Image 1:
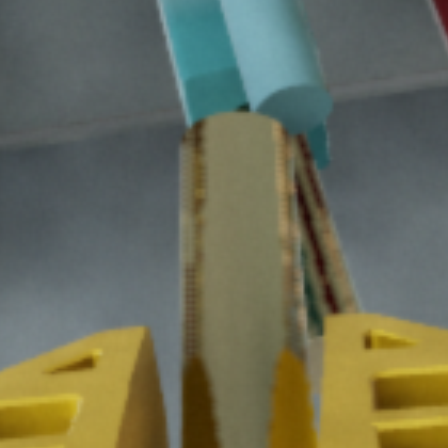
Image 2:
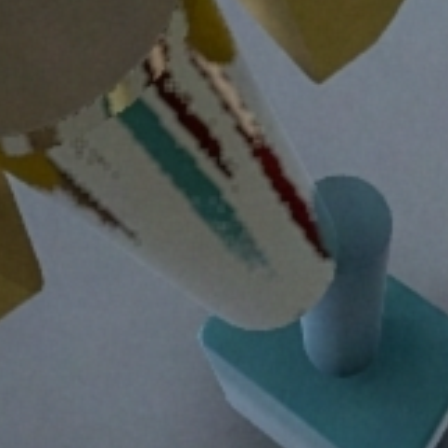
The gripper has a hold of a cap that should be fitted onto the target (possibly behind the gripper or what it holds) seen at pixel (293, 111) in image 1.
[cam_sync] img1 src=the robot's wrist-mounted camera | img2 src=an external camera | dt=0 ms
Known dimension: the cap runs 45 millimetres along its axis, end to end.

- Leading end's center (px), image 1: x=235, y=145
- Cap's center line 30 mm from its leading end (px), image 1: x=246, y=389
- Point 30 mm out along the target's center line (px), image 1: x=363, y=341
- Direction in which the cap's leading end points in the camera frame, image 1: [-0.01, -0.71, 0.71]
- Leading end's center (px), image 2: x=265, y=253
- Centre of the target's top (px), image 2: x=340, y=223
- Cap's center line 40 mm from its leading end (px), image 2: x=67, y=28
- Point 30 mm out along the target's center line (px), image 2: x=338, y=43
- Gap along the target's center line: 3.1 mm
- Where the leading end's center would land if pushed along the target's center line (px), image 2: x=267, y=265
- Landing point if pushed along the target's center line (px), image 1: x=229, y=123
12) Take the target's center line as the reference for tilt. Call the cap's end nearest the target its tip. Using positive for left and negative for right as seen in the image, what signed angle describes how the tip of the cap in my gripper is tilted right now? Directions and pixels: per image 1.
-10.0°
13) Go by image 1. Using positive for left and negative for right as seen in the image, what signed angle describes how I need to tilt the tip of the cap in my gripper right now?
10.0°
